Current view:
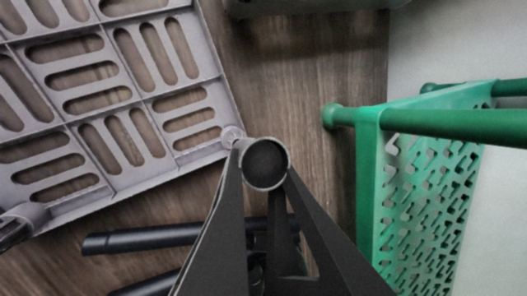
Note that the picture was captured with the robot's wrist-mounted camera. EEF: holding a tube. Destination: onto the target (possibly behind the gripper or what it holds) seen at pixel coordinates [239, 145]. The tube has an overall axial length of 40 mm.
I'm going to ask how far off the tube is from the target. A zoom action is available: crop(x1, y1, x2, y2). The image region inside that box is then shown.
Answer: crop(200, 110, 300, 210)
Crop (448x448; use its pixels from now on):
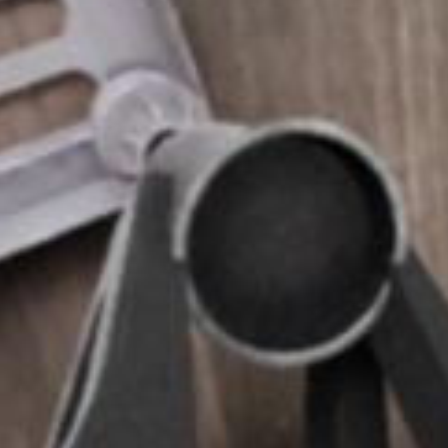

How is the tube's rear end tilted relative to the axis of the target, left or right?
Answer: Right

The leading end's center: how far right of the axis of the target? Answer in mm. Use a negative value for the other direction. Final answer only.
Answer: 0.3

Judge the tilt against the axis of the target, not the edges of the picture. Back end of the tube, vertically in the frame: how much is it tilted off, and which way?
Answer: 6.8°, up

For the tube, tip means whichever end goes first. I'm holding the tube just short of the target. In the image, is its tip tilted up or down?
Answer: Down
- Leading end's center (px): [207, 194]
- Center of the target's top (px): [176, 160]
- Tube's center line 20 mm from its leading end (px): [244, 215]
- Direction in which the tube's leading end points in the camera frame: [-0.34, -0.11, 0.93]
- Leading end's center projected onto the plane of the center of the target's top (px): [177, 160]
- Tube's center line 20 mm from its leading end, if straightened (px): [240, 232]
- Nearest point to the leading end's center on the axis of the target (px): [205, 194]
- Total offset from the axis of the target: 0.3 mm
